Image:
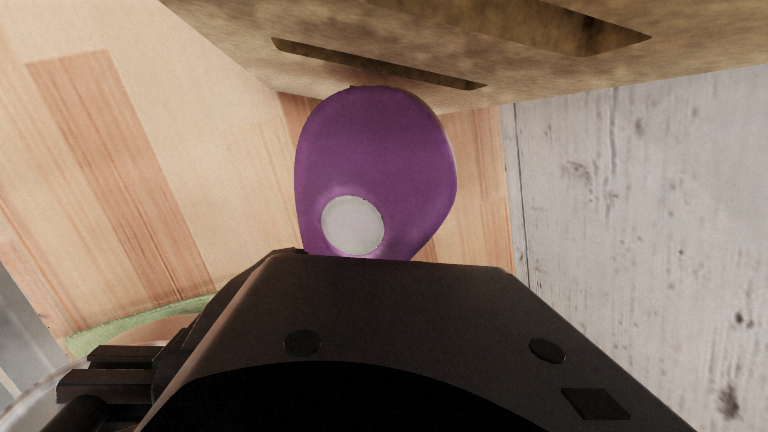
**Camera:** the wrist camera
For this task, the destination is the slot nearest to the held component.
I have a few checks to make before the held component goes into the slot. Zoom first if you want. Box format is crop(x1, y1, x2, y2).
crop(230, 0, 600, 370)
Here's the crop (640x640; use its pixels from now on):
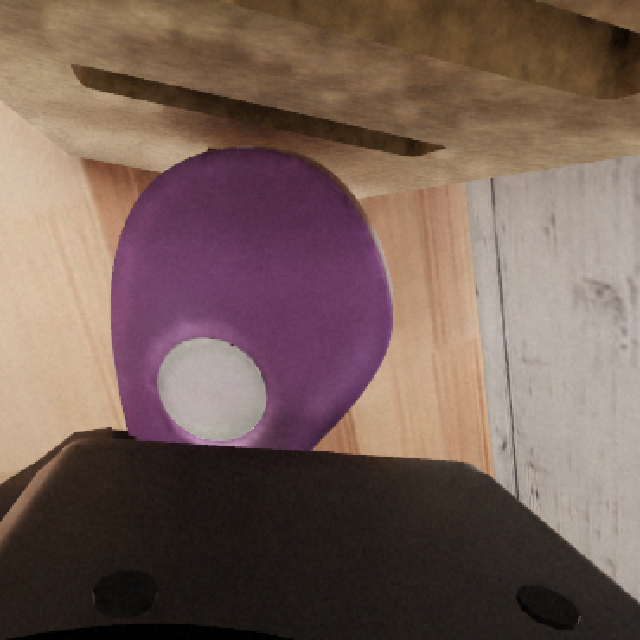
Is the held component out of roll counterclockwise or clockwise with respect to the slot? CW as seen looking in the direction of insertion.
Counterclockwise
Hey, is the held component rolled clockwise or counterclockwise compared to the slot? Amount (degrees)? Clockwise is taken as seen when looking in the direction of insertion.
Counterclockwise, 22 degrees
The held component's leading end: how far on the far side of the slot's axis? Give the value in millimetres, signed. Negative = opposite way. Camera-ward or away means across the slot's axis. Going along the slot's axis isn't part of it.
7.2
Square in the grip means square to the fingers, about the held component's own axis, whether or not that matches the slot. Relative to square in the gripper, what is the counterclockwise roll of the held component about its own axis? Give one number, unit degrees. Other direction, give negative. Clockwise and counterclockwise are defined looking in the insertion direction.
17
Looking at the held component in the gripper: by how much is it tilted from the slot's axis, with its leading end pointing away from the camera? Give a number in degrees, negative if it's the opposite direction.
-10
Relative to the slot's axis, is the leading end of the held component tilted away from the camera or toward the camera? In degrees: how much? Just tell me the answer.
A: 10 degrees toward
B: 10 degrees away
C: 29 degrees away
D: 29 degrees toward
A
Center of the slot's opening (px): (266, 117)
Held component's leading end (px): (265, 146)
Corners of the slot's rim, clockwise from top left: (67, 61), (450, 147), (412, 158), (82, 87)
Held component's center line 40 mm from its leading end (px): (240, 406)
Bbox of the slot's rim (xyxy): [67, 61, 450, 158]
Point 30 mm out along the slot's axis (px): (231, 357)
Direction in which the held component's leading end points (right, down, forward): [0.10, -0.91, -0.41]
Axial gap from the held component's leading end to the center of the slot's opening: 2.1 mm
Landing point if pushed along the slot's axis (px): (267, 130)
